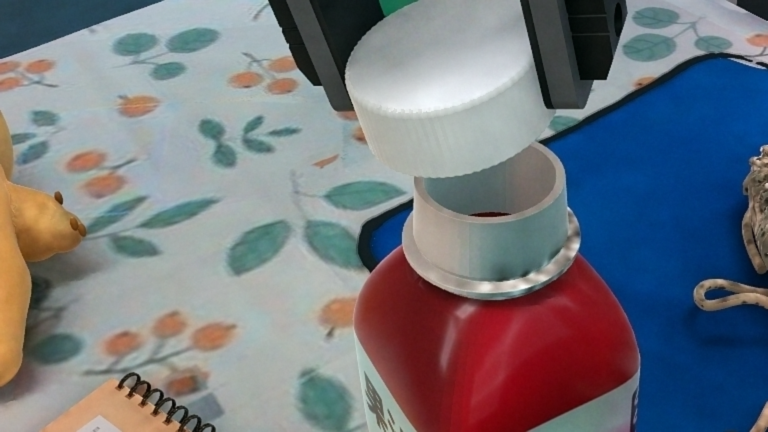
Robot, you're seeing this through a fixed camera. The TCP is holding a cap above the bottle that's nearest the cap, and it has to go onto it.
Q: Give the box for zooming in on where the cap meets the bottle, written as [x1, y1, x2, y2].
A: [290, 0, 660, 370]
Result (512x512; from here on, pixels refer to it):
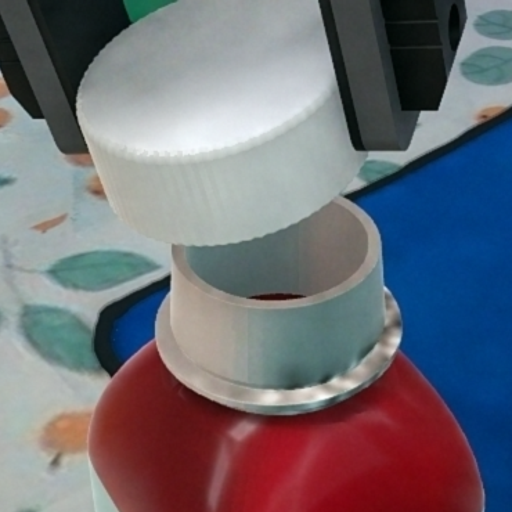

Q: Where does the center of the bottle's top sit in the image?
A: (275, 241)

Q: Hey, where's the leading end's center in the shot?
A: (237, 153)

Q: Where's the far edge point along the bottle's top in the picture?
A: (273, 181)

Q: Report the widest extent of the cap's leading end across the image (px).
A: 276 px

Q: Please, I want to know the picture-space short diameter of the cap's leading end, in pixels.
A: 165 px

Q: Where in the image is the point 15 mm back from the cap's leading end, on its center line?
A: (212, 72)

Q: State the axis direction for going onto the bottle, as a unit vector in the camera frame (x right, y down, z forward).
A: [0.07, 0.77, 0.63]

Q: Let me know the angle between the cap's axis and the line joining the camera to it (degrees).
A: 53 degrees

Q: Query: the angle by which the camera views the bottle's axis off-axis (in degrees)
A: 53 degrees

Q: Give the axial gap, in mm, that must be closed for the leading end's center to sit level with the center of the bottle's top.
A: 19.5 mm

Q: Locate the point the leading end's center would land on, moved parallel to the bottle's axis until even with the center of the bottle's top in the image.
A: (241, 257)

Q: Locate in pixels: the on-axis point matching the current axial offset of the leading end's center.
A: (273, 138)

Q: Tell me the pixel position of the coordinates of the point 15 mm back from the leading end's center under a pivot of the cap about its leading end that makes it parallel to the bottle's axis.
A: (234, 65)

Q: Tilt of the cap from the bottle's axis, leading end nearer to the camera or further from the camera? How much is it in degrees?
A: Further, 4 degrees

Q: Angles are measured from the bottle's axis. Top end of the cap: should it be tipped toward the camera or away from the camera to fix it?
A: away

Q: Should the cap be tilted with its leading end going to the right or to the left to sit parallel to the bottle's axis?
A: Left

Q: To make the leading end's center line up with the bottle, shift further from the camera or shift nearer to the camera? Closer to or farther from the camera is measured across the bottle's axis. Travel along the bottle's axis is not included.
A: Further
